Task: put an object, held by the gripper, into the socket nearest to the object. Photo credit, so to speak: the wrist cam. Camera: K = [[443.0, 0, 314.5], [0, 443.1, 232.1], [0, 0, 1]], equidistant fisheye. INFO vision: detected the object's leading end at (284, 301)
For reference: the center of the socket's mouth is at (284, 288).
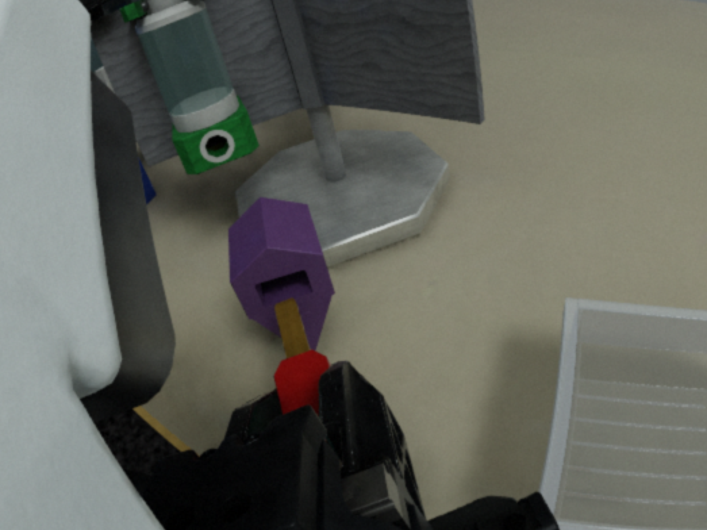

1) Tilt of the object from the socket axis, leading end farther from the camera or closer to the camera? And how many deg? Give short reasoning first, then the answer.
If it were straight, the object would be seen about 43° from end-on
It's seen about 51° from end-on
Its rear end leans 51 - 43 = 8° farther from the camera, so its leading end points closer to the camera
Final answer: 8 degrees closer
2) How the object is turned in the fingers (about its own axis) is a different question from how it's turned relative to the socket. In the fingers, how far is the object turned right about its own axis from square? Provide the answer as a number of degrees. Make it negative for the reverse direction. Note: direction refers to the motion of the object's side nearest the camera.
+7
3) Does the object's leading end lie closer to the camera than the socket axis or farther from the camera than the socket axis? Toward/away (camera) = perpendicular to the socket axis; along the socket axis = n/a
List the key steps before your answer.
Leading end at (284, 301), socket at (284, 288)
Gap along the axis ≈ 15.1 mm
Pushed straight in, it lands at (280, 277)
Its miss has a component of 11.6 px closer to the camera
Scale that way ≈ 1.74 px/mm
Offset = 11.6 / 1.74 = 6.7 mm
Final answer: closer
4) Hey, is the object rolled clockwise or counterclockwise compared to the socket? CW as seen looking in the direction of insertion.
counterclockwise
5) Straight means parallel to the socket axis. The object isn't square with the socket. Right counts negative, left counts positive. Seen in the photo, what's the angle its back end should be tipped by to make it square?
3°
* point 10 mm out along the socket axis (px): (286, 304)
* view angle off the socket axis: 42 degrees
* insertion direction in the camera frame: [-0.17, -0.56, 0.81]
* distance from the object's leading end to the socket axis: 6.7 mm
